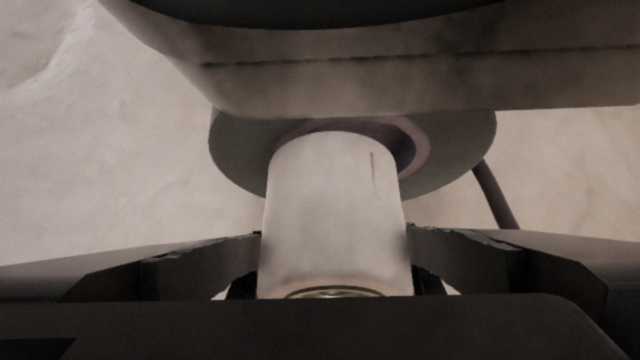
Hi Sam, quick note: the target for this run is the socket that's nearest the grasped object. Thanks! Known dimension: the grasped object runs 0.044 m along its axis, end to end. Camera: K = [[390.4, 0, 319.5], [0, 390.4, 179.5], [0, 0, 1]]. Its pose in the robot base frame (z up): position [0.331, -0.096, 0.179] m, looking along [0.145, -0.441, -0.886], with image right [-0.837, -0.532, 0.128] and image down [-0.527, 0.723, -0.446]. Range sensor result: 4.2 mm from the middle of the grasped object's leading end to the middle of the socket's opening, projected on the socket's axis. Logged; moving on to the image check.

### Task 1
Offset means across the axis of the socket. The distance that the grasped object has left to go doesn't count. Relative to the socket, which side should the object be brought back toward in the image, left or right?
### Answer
Right

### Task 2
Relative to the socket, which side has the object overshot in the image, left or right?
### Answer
Left

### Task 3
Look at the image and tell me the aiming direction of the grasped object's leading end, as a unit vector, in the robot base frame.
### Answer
[0.52, -0.85, -0.12]

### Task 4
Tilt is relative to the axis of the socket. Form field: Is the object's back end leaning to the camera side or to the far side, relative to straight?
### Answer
The back end leans 7° to the camera side.

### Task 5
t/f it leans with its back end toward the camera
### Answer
true

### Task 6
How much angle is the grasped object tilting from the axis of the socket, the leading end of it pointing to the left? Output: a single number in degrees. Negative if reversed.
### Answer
-1

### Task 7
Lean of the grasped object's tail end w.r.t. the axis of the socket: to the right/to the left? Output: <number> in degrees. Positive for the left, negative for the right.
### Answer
1

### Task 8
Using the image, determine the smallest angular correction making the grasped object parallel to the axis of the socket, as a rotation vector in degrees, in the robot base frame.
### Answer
[-6, -4, 2]

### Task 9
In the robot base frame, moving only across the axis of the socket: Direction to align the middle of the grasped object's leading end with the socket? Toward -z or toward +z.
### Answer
+z

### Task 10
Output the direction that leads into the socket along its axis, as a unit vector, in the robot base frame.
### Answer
[0.56, -0.83, 0.00]
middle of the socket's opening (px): (350, 158)
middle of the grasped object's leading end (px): (331, 170)
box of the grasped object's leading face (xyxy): [268, 129, 395, 202]
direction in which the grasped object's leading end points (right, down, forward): [0.00, -0.83, 0.55]
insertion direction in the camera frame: [-0.03, -0.89, 0.45]
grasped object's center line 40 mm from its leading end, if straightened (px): (337, 294)
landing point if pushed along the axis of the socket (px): (331, 159)
